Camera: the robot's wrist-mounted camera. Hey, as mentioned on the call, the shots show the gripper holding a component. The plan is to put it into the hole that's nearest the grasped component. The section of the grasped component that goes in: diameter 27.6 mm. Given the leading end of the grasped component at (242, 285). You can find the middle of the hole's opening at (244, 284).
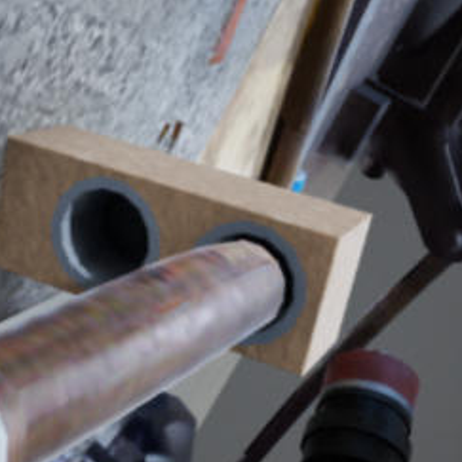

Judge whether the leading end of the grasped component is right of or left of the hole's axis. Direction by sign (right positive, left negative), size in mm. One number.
0
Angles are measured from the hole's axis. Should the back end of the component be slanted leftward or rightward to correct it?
It should be slanted rightward.
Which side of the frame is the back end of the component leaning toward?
Left
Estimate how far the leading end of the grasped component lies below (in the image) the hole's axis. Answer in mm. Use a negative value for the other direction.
0
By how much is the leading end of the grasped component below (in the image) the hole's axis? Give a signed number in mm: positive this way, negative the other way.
0
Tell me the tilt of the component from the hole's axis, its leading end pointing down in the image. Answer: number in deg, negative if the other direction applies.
3
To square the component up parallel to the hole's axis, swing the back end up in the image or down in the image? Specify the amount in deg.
3° down
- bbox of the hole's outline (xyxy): [197, 233, 293, 333]
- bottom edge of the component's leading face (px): (239, 330)
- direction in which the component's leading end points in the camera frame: [0.45, -0.20, 0.87]
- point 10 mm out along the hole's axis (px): (231, 292)
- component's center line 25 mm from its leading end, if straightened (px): (209, 307)
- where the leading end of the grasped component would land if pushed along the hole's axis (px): (244, 283)
